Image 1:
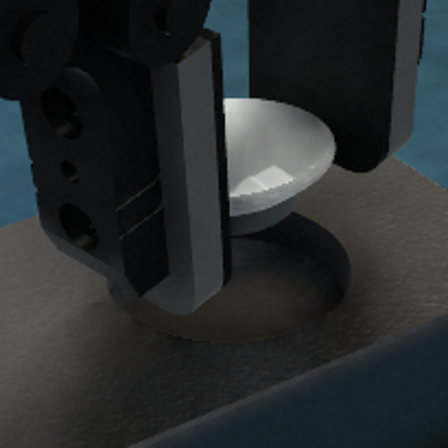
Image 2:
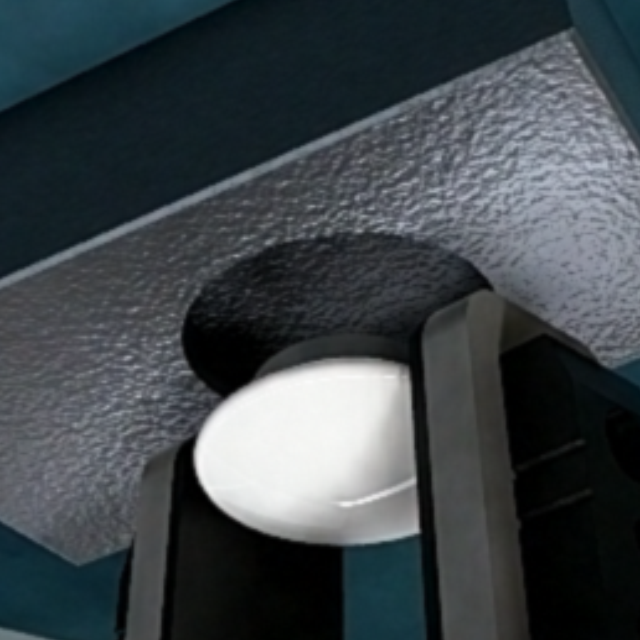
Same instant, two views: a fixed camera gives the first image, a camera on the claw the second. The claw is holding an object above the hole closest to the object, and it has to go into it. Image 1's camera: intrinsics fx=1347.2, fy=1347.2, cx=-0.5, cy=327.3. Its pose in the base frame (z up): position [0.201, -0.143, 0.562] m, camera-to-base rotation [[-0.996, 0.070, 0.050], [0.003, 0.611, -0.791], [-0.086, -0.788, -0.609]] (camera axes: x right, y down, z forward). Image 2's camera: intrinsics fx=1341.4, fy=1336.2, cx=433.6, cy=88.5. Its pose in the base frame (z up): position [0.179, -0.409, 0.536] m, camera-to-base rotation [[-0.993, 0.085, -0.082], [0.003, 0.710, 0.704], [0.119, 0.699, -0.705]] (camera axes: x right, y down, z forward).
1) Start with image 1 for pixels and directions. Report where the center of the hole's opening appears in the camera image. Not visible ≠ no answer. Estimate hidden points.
[225, 266]

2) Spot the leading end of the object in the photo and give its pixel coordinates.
[224, 199]

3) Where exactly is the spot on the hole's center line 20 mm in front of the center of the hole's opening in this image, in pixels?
[228, 137]

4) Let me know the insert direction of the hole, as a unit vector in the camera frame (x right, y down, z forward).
[0.09, 0.79, 0.61]

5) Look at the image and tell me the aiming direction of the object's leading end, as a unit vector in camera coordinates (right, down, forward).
[0.15, 0.82, 0.56]

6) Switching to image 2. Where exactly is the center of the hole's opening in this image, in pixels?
[343, 334]

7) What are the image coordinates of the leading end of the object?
[348, 395]

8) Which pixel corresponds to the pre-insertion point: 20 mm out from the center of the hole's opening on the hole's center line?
[358, 511]

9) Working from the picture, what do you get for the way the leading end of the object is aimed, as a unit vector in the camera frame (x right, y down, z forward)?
[-0.06, -0.66, 0.75]

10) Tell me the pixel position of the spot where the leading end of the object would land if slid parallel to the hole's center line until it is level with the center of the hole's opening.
[342, 319]

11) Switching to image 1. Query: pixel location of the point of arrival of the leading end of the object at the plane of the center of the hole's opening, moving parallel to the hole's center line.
[223, 255]

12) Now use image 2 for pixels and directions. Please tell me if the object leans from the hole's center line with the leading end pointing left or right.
Right

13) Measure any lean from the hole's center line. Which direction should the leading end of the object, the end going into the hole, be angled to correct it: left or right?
left

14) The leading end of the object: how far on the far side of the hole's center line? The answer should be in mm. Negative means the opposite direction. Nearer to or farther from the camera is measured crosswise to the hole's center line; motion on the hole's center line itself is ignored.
-3

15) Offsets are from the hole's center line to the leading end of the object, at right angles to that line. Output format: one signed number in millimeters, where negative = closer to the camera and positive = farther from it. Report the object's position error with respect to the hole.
-3

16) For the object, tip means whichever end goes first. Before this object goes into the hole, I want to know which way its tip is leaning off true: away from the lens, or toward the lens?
Away from the lens

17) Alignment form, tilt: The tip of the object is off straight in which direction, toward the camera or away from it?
The tip is off straight by 3° away from the camera.

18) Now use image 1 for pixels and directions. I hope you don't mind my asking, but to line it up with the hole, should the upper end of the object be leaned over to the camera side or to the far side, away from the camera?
Camera side
